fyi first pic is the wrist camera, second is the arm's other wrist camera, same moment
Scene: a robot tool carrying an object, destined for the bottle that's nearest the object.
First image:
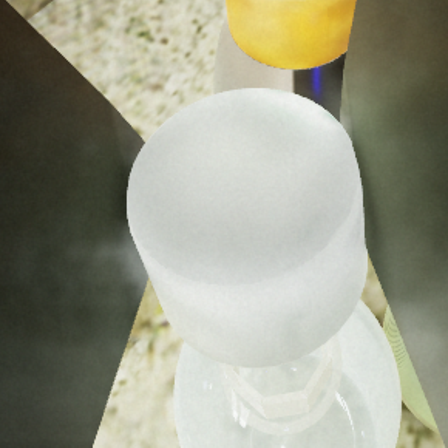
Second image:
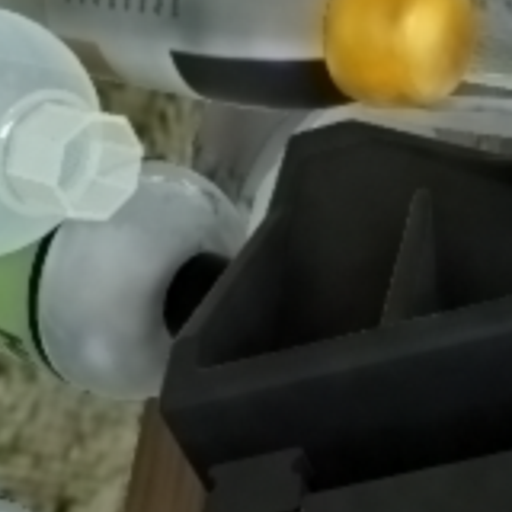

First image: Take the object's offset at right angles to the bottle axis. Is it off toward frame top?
No

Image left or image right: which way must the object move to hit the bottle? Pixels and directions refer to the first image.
Image left

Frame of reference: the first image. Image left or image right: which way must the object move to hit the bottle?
Image left

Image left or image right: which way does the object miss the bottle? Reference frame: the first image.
Image right

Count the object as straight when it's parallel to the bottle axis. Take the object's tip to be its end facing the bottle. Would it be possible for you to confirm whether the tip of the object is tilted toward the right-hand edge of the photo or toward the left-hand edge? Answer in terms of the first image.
It is tilted toward the right-hand edge.

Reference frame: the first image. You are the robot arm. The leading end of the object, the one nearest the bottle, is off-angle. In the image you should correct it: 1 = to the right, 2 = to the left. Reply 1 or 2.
2

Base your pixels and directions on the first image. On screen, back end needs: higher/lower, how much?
Lower, 10°

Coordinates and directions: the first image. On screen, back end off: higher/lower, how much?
Higher, 10°

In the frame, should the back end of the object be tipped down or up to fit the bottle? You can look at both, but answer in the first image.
down
